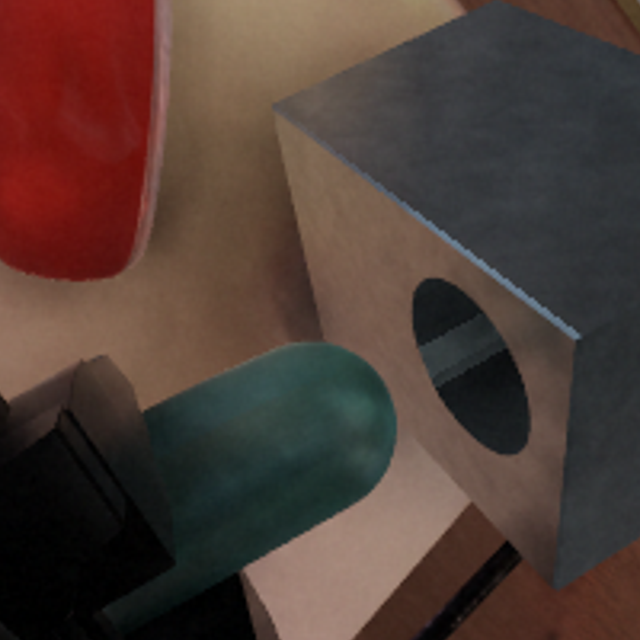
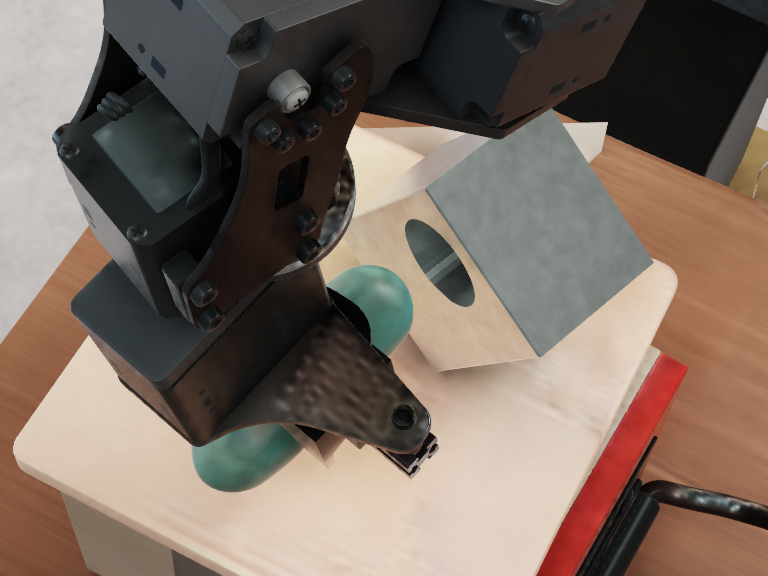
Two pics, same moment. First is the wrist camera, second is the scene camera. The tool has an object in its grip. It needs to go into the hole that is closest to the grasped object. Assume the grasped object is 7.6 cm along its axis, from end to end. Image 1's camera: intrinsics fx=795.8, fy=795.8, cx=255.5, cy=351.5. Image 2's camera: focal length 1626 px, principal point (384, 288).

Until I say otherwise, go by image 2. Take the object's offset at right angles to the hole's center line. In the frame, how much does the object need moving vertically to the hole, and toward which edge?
3.7 mm, toward the bottom edge

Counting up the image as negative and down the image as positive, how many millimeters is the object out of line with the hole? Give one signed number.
-3.7 mm

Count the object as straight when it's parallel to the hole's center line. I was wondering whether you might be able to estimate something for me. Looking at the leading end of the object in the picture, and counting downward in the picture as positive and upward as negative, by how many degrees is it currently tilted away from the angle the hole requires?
-8°

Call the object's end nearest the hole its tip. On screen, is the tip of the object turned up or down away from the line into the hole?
up

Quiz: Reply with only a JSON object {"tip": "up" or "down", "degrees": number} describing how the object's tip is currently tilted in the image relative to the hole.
{"tip": "up", "degrees": 8}

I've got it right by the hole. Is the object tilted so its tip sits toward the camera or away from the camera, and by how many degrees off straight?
Tip toward the camera, 10°

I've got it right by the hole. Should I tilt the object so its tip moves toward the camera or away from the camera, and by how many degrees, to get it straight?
Tip away from the camera, 10°
